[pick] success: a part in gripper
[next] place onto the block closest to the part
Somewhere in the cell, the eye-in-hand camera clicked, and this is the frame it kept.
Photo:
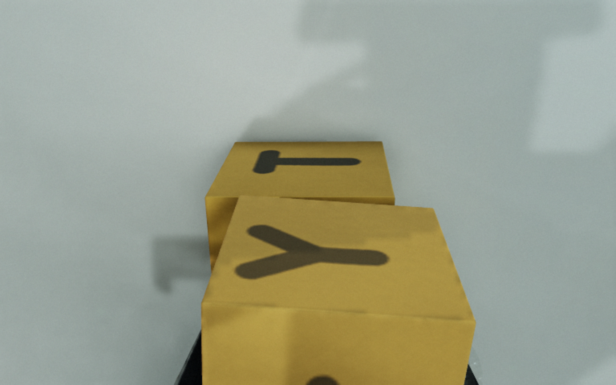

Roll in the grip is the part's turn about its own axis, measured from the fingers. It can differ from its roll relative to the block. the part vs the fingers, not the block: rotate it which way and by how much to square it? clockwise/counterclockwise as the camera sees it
counterclockwise, 5.4°
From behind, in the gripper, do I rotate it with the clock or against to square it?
against
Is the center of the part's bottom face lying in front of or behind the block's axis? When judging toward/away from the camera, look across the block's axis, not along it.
in front
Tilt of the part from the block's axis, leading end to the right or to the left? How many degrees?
left, 0.8°
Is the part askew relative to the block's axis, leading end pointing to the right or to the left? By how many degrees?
left, 0.8°
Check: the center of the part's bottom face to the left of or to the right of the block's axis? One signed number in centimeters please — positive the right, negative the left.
0.8
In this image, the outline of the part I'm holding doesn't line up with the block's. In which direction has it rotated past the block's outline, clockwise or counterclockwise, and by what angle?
Clockwise, 4.4°.
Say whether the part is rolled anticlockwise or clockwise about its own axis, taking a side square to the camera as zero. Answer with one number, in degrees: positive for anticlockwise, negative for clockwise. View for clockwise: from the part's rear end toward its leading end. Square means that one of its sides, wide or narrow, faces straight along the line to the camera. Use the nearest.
-3.8
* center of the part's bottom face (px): (329,284)
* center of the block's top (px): (301,280)
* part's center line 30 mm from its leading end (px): (329,355)
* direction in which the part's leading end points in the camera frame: [0.04, -0.39, 0.92]
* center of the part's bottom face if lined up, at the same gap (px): (300,284)
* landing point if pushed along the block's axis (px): (329,280)
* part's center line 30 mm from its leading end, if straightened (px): (327,353)
